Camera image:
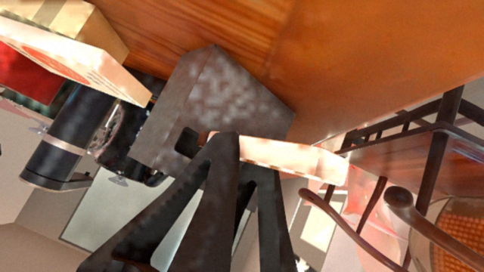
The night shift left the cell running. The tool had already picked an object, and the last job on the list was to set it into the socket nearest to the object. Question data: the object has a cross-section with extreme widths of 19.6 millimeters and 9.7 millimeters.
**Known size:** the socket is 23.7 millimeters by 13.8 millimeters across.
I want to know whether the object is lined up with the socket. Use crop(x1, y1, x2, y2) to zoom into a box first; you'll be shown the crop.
crop(120, 10, 330, 220)
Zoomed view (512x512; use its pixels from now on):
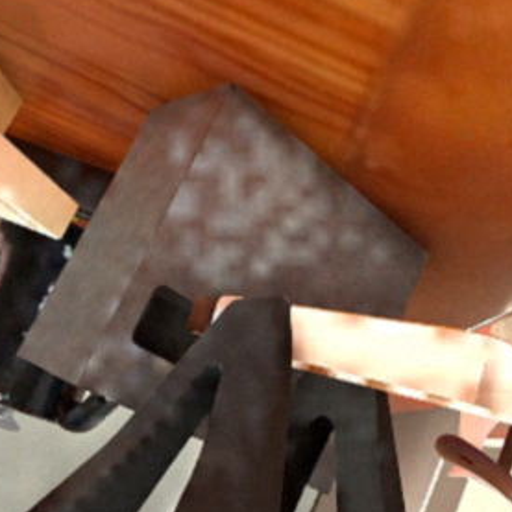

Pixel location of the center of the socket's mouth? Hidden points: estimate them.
[188, 335]

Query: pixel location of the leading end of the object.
[223, 323]

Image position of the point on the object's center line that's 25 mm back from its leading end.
[296, 338]

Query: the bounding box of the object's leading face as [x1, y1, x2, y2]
[183, 297, 260, 353]

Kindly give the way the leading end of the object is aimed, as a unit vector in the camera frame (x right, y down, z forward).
[-0.63, -0.09, 0.77]

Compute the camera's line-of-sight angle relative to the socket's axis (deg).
29.6

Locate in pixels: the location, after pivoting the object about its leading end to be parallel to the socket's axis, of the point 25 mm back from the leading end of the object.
[293, 338]

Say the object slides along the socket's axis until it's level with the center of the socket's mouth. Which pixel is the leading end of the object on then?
[213, 321]

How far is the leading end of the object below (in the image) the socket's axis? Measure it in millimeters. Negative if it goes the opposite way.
-4

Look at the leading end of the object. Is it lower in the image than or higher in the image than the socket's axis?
higher

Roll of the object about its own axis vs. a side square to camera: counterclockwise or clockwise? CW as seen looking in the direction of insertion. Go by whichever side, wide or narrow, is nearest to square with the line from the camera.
clockwise

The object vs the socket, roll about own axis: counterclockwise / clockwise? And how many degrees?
10.0° counterclockwise

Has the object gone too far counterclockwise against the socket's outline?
Yes

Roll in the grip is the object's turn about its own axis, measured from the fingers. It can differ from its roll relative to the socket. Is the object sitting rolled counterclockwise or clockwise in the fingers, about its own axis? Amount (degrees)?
11.2° counterclockwise

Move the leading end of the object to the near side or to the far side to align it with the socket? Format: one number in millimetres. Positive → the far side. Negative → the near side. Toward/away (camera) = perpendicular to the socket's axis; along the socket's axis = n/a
-5

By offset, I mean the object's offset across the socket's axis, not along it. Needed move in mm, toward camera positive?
5 mm

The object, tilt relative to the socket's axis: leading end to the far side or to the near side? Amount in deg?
1.3° to the near side
